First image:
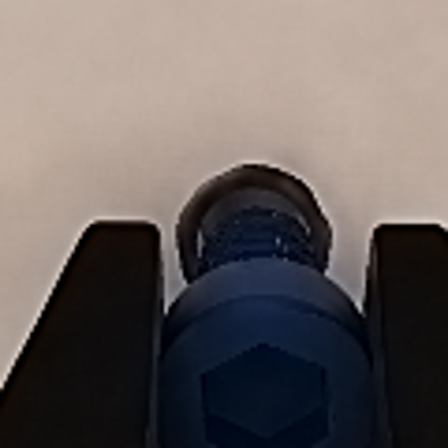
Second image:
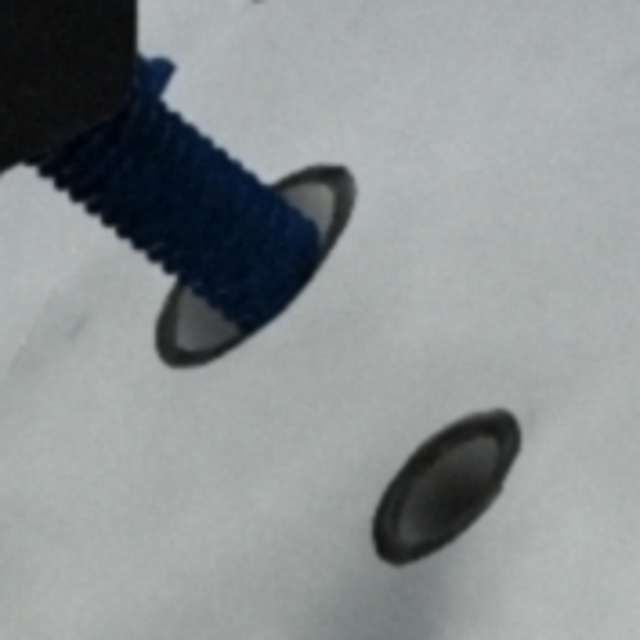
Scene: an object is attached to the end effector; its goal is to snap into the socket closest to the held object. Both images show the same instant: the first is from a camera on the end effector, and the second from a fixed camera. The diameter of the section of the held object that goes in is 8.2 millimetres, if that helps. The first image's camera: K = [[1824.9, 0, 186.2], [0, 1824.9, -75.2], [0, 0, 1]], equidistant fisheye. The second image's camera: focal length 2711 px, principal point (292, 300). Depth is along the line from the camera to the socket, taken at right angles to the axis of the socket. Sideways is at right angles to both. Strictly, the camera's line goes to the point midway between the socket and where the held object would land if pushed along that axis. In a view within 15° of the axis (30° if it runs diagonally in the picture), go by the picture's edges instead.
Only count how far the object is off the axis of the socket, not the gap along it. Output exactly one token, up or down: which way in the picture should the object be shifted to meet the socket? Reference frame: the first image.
down

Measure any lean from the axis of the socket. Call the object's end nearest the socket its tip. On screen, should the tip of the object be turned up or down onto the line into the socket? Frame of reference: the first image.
down
